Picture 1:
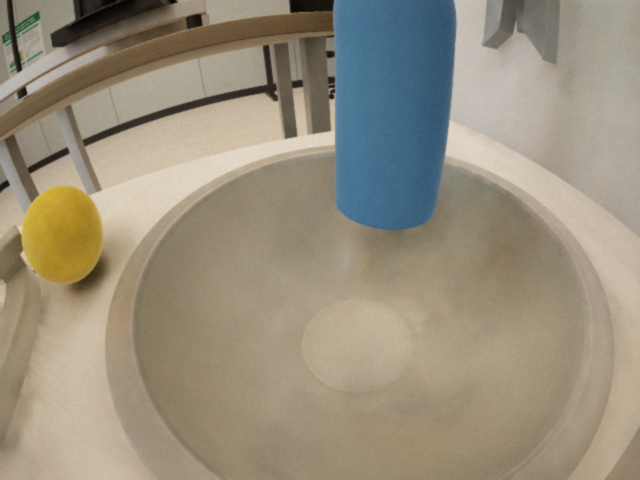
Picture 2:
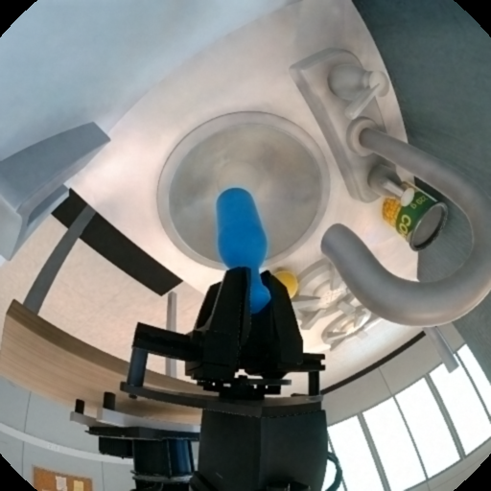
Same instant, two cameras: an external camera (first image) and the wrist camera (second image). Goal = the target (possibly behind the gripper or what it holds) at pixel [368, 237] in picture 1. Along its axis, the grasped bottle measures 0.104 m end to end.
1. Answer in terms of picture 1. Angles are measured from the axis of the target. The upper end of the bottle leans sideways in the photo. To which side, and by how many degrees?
Right, 2°
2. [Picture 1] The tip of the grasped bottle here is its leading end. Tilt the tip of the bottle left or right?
Right
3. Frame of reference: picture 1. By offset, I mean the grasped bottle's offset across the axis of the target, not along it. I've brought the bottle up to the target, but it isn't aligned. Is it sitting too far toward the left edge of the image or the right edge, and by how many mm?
The right edge, 4.6 mm
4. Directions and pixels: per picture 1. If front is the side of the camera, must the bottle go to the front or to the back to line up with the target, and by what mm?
To the front, 13.0 mm.
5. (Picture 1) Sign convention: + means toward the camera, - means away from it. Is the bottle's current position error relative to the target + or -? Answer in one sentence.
The error is -.
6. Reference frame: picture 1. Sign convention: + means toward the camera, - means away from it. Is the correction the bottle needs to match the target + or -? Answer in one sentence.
The correction is +.
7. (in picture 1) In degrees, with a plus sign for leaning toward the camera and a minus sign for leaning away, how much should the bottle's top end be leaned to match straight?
+4°
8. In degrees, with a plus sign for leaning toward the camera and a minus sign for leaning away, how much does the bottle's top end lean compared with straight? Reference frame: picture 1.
-4°
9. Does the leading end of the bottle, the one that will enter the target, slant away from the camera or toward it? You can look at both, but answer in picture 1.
toward
